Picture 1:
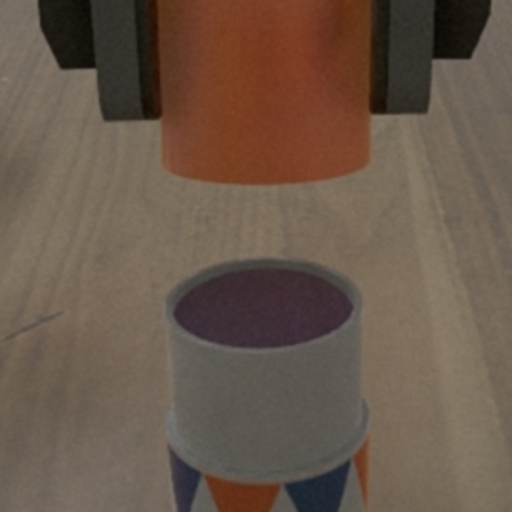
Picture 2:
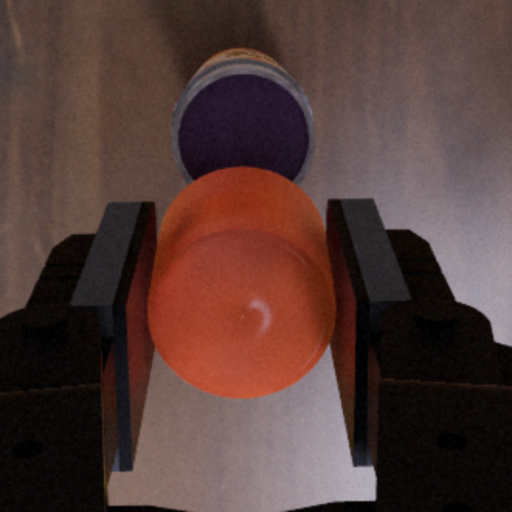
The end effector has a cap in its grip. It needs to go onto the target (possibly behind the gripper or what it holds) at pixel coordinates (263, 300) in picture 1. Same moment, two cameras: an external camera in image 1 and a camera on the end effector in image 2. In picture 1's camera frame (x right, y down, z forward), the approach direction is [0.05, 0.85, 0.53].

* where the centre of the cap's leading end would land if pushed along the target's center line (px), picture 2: (242, 231)
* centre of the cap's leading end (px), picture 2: (242, 246)

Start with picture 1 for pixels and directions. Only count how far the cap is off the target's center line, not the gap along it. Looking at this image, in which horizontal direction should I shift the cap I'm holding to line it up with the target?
To the left.

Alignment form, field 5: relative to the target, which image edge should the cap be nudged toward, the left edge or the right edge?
Left edge
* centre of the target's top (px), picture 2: (243, 140)
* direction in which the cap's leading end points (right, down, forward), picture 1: [0.02, 0.92, 0.38]

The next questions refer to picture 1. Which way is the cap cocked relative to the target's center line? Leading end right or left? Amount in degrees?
1.0° left
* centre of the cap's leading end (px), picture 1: (265, 160)
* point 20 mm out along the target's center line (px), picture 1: (258, 148)

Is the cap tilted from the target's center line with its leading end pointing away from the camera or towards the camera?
towards

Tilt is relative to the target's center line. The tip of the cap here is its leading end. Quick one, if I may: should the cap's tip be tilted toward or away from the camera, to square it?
Away

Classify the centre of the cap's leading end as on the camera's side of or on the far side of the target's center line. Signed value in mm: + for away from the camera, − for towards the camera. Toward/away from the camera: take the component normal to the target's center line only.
16

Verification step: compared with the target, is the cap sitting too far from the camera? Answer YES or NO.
YES
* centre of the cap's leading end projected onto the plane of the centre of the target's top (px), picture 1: (268, 244)
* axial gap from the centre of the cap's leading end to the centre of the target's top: 12 mm
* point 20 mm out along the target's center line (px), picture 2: (244, 155)

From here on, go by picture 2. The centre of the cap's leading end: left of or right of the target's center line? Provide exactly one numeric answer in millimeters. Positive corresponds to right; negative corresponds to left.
0

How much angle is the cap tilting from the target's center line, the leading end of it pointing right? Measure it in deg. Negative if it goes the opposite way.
0.7

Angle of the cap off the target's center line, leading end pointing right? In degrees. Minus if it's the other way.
0.7
